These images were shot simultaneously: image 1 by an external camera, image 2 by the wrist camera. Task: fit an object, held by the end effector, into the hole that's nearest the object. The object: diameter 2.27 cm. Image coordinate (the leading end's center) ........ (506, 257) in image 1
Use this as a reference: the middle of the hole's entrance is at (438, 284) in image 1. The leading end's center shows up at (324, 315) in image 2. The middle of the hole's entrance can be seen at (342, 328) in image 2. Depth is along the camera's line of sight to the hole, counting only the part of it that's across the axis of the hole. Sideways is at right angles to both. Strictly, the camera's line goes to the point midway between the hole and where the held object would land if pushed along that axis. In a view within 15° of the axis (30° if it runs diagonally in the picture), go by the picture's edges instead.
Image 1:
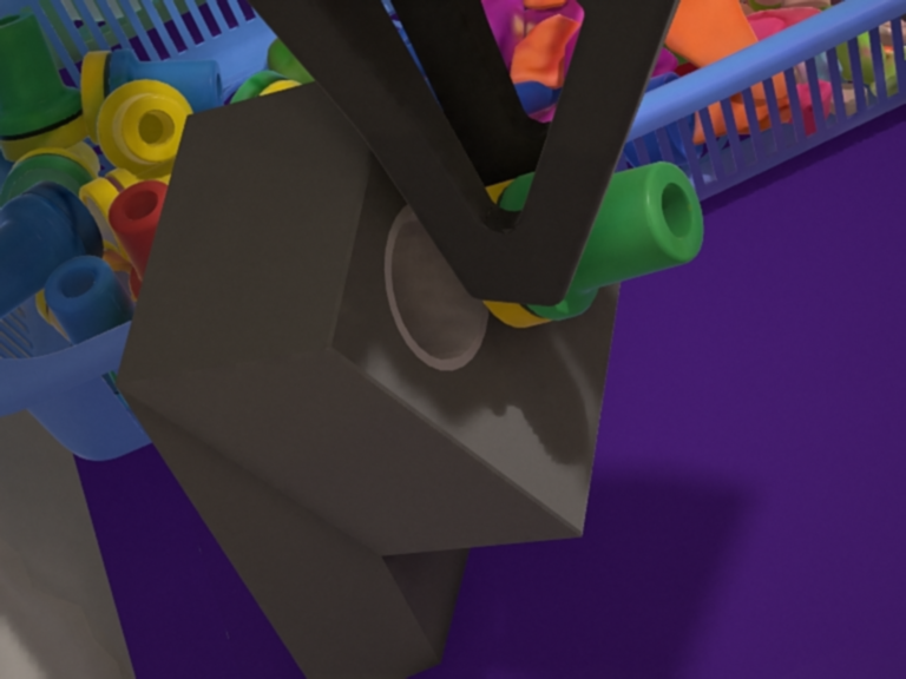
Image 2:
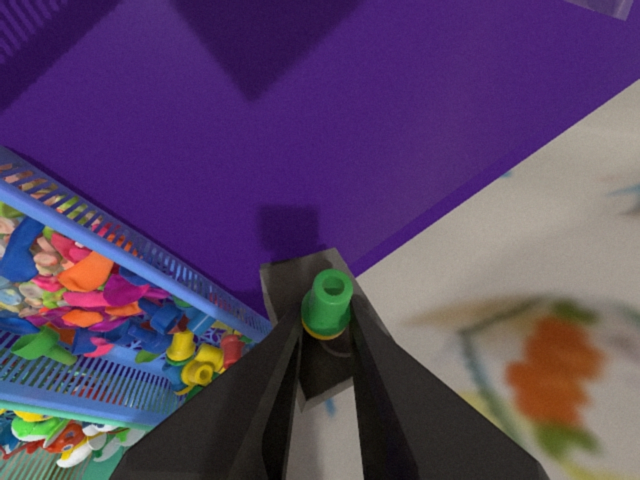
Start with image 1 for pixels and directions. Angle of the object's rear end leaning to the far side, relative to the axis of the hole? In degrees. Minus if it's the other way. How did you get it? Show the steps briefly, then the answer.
If it were straight, the object would be seen about 57° from end-on
It's seen about 56° from end-on
Its rear end leans 57 - 56 = 1° to the near side, so its leading end points to the far side
Answer: -1

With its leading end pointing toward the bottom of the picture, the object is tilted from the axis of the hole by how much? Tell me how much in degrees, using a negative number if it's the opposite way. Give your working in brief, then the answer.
Leading end at (506, 257)
30 mm back along its center line: (670, 212)
If it were straight, that would be at (675, 224)
The difference has a component of 12.8 px toward the top of the picture
At about 6.85 px/mm, that's 12.8 / 6.85 = 1.9 mm
Its rear end leans asin(1.9 / 30) = 4° that way, so its leading end points toward the bottom of the picture
Answer: +4

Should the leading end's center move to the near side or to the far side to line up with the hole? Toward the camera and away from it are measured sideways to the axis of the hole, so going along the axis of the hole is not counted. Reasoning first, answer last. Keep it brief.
Image 1: leading end at (506, 257), hole at (438, 284)
Image 2: leading end at (324, 315), hole at (342, 328)
Let g be the gap along the axis, d the offset away from image 1's camera, and s the offset downward in image 1
s ≈ -2.1 mm
In image 1 it looks 11.1 mm out along the axis: 0.82 g + 0.58 d = 11.1
In image 2 it looks -9.9 mm across the axis (right is positive): -1.0 d + 0.06 s = -9.9
Solving: g = 6.6 mm, d = 9.8 mm
Answer: Near side
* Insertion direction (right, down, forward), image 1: [-0.81, 0.13, 0.58]
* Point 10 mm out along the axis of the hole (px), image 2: (345, 319)
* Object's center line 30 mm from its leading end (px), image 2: (332, 287)
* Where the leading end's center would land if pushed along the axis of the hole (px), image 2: (322, 321)
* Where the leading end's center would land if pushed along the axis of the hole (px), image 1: (471, 263)

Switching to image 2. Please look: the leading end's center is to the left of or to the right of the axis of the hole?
Left

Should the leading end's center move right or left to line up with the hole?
Right
